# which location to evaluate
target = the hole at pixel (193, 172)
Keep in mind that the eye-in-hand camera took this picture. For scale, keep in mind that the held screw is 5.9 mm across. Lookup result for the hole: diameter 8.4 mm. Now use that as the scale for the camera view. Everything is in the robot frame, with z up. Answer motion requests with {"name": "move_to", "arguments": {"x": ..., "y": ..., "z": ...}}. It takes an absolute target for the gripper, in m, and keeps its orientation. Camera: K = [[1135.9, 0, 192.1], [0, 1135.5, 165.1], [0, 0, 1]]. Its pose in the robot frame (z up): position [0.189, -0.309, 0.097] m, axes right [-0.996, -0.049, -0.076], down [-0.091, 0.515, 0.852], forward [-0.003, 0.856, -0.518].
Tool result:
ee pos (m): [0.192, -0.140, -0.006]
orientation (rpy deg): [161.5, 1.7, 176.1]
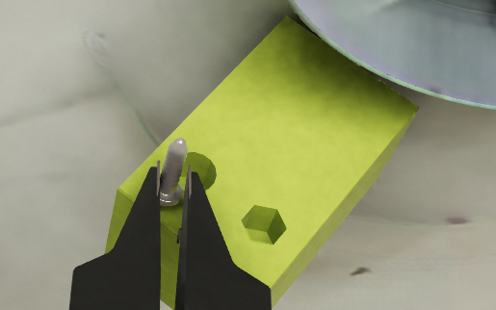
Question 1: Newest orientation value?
[161.5, 1.7, 176.1]
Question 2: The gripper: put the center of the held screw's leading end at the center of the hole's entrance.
{"name": "move_to", "arguments": {"x": 0.187, "y": -0.138, "z": -0.013}}
